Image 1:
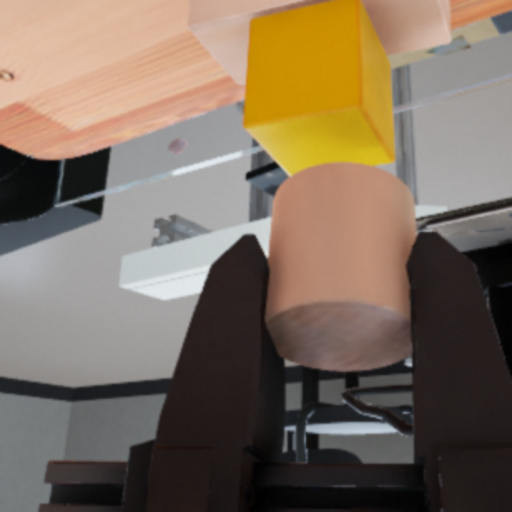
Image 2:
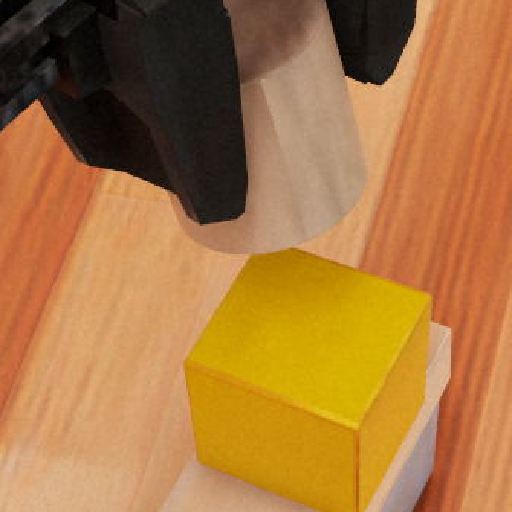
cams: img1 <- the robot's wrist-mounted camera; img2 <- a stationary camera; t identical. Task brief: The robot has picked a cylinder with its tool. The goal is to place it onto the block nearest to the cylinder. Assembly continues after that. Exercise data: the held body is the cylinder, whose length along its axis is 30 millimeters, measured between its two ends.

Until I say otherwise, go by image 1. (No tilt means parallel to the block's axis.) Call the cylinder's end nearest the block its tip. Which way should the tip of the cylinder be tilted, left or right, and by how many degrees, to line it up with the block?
Left, 2 degrees

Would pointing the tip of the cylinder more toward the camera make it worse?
No

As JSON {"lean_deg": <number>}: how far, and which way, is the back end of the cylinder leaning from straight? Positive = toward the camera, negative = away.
{"lean_deg": 14}

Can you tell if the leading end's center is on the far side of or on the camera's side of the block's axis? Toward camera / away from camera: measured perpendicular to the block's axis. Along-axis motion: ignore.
camera's side

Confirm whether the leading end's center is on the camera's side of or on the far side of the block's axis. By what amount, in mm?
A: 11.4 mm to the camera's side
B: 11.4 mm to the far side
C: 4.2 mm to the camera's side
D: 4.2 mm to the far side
A

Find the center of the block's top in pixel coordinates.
[322, 146]

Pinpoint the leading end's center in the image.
[343, 205]

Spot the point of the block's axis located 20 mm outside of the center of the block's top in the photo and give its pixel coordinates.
[322, 227]

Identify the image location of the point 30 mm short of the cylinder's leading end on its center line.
[340, 339]

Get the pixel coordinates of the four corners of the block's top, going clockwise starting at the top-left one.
[240, 127], [363, 106], [396, 163], [289, 179]

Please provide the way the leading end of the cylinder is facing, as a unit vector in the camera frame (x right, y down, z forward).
[0.04, -0.79, 0.61]

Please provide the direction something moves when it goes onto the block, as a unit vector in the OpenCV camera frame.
[0.00, -0.92, 0.40]

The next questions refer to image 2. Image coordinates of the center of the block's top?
[308, 327]

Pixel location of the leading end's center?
[271, 189]

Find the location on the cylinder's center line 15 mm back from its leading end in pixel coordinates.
[247, 112]

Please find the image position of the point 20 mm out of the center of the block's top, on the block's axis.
[306, 244]

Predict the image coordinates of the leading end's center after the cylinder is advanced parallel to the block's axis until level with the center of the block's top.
[275, 271]

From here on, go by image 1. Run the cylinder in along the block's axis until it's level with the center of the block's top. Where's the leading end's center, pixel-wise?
[342, 122]

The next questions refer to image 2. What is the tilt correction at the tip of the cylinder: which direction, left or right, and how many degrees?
Left, 11°

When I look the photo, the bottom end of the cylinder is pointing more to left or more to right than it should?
right
